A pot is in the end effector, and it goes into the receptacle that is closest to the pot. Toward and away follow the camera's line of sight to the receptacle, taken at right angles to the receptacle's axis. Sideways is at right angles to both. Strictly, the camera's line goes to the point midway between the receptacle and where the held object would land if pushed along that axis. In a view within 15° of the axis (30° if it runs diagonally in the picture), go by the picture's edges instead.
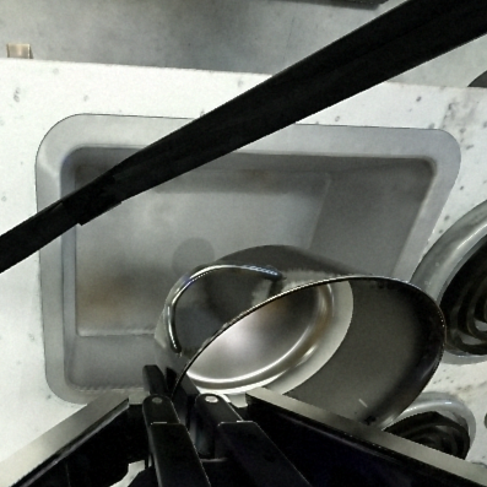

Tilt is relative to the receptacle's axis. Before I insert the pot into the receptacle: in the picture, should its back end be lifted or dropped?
Lifted
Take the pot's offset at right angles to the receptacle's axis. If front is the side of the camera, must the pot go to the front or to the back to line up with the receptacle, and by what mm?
To the front, 15 mm.
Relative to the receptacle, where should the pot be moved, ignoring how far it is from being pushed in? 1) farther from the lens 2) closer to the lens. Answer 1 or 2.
2
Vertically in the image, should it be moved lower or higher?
Higher
